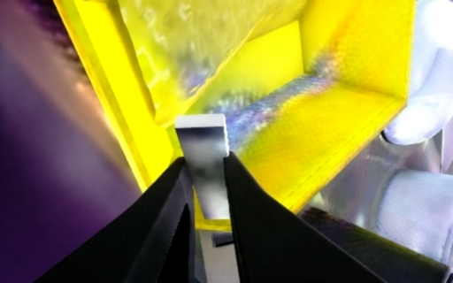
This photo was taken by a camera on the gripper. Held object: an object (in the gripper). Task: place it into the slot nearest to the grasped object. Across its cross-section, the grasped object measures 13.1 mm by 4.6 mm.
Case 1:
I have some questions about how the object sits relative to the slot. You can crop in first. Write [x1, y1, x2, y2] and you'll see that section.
[150, 140, 290, 280]
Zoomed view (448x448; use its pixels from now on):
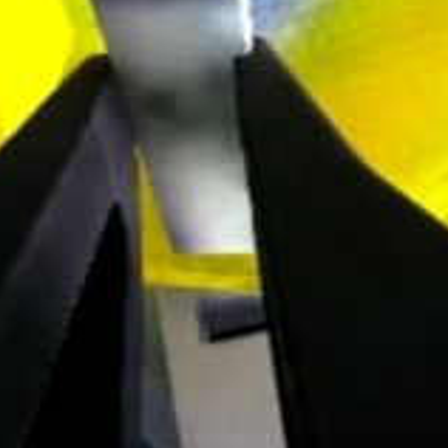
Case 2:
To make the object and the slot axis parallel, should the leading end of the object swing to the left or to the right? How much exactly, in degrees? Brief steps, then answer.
Leading end at [224, 236]
30 mm back along its center line: [196, 106]
If it were straight, that would be at [206, 159]
The difference has a component of 11.9 px to the left
At about 9.95 px/mm, that's 11.9 / 9.95 = 1.2 mm
Its back end leans asin(1.2 / 30) = 2° that way, so its leading end points to the right
Final answer: 2 deg left
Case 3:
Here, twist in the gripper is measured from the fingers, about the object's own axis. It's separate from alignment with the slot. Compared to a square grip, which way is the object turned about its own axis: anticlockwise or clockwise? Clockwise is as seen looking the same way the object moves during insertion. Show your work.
Across its leading end, its midline runs from [173, 237] to [275, 236]
Square in the fingers, that would run from [173, 242] to [275, 231]
So it's rolled about 6° clockwise
Final answer: Clockwise
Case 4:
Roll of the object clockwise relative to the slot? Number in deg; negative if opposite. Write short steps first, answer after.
Across its leading end, its midline runs from [173, 237] to [275, 236]
Matched to the slot, that would run from [173, 247] to [274, 226]
So it's rolled about 12° clockwise
Final answer: +12
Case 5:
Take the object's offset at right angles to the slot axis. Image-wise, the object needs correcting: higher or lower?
Lower
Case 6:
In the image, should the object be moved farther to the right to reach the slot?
Yes
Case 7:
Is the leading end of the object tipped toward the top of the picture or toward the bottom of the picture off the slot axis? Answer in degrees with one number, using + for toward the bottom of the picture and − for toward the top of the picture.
+11
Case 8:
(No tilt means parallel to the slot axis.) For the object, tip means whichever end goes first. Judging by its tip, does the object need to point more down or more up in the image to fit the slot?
up
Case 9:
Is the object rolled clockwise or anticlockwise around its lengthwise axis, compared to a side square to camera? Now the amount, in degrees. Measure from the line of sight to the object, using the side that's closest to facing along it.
13 deg clockwise
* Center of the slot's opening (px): [246, 311]
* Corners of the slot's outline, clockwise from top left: [193, 299], [290, 278], [300, 323], [201, 345]
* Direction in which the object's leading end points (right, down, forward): [0.08, 0.64, 0.77]
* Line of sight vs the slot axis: 10 deg
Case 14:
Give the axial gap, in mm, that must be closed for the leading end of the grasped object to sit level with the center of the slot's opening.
Can't tell exactly when looking along the axis: about 27 to 43 mm. A look from the side would settle it.
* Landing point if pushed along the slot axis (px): [235, 286]
